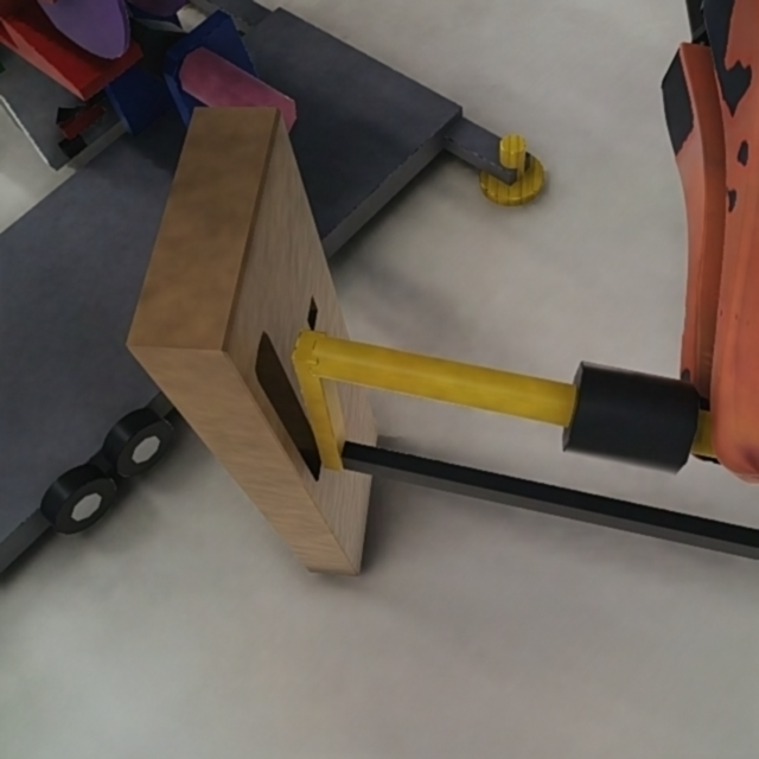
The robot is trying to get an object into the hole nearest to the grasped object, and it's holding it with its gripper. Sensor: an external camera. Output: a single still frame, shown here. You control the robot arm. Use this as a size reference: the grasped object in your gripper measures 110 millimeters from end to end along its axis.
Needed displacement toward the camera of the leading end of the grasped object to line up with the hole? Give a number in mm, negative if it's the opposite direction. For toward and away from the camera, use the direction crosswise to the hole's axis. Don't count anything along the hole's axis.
-1.0

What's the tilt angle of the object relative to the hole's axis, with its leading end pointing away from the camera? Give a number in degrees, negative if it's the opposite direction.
-2

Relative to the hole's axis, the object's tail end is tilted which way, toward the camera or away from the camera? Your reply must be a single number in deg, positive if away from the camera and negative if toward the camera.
2

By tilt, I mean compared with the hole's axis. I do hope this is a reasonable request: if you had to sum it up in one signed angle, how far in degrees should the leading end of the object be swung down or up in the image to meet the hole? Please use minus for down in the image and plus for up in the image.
-8°

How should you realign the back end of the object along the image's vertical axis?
Tilt it up

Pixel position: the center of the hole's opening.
(294, 418)

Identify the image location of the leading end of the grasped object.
(313, 409)

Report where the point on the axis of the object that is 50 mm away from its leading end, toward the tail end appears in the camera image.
(569, 463)

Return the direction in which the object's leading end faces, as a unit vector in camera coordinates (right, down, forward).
[-0.97, -0.20, 0.13]

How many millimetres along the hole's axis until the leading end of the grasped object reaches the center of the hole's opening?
4.1 mm

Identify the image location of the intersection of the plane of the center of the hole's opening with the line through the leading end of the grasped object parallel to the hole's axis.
(293, 408)
